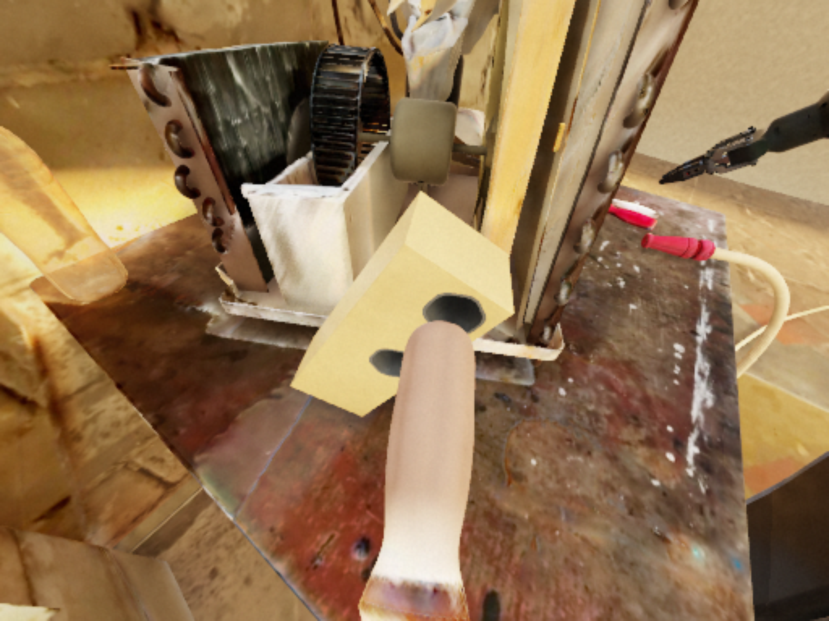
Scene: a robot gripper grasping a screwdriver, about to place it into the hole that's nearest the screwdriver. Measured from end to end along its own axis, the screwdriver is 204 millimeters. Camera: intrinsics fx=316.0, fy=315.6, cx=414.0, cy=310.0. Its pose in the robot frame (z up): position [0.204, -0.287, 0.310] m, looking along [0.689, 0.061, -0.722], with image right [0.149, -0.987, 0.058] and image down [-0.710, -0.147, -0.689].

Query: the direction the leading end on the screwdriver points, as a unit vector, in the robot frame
[0.99, 0.03, 0.10]

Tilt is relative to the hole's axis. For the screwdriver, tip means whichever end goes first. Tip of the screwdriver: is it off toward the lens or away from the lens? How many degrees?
Toward the lens, 6°

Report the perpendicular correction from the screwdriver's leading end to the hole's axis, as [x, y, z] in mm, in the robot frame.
[0.0, -6.9, -19.4]

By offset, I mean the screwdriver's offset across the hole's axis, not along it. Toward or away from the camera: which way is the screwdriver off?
Toward the camera

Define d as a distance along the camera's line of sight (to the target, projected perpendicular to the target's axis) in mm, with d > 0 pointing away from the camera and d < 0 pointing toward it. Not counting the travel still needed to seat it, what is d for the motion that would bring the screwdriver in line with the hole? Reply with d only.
20

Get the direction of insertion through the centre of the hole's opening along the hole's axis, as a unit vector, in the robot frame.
[1.00, 0.00, 0.00]

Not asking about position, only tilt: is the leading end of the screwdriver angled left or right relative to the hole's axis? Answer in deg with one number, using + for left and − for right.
1

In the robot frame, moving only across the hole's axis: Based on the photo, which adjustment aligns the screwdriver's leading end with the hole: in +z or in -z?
-z

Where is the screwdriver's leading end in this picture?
(441, 332)

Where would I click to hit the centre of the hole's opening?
(453, 315)

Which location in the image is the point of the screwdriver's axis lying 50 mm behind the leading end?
(431, 439)

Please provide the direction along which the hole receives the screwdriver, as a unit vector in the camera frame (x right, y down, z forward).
[0.15, -0.71, 0.69]

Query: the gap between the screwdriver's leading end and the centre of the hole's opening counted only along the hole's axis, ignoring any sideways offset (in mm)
31 mm

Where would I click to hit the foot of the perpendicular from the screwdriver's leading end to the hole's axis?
(450, 357)

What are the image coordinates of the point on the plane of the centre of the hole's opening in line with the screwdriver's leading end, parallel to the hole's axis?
(446, 289)
